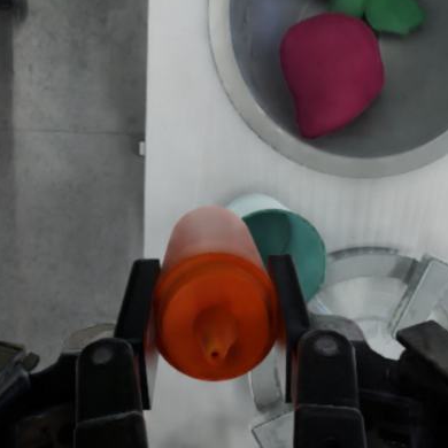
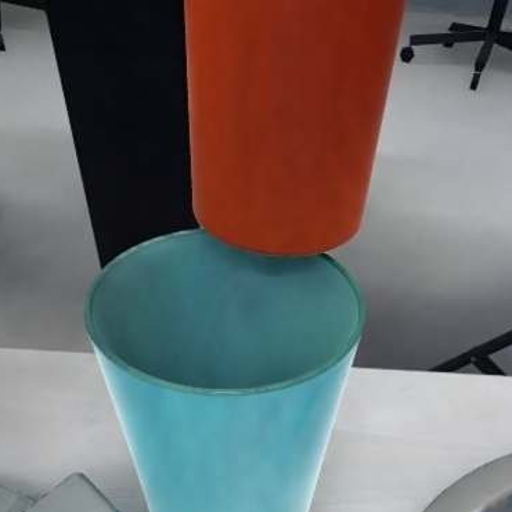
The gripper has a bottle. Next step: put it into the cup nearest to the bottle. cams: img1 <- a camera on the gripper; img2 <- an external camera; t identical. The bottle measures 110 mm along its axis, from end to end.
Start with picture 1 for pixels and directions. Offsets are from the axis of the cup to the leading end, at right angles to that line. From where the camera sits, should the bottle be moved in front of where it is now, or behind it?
behind

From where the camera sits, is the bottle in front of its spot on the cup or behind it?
in front

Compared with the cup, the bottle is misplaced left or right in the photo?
Left
